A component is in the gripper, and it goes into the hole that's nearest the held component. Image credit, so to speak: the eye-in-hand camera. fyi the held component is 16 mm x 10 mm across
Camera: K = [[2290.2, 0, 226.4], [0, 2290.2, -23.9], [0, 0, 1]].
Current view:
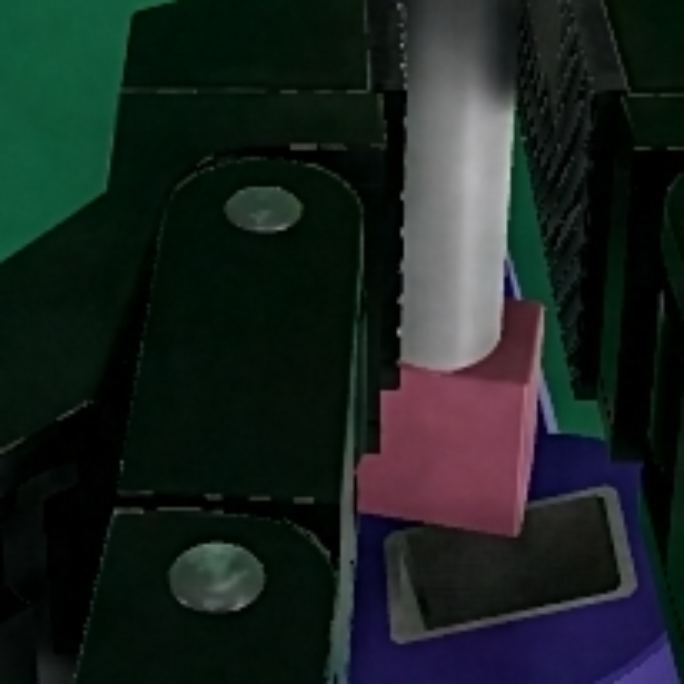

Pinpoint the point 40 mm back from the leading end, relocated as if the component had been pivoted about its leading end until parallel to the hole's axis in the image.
(306, 82)
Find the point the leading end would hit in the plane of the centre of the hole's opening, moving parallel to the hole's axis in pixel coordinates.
(453, 550)
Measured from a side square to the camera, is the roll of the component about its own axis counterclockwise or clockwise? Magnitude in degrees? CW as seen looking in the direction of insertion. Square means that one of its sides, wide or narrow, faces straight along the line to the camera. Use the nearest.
clockwise, 7°
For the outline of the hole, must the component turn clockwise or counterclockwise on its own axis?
counterclockwise
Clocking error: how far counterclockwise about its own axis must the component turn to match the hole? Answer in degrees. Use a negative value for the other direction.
14
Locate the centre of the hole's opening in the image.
(506, 562)
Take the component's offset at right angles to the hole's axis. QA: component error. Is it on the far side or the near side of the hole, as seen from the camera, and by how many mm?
Far side, 3 mm
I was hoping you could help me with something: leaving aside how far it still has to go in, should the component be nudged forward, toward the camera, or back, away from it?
forward
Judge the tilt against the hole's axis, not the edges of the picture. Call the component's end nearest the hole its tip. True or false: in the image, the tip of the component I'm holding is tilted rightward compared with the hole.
False
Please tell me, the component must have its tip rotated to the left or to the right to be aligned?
To the right.
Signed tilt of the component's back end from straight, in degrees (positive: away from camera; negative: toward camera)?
-11°
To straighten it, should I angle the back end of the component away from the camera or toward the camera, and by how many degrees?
Away from the camera, 11 degrees
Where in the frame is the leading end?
(431, 482)
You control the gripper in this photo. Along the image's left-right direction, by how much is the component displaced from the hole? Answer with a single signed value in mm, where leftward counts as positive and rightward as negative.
+4 mm
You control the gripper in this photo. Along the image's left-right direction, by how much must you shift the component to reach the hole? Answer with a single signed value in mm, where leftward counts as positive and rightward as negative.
-4 mm
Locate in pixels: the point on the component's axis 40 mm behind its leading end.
(446, 109)
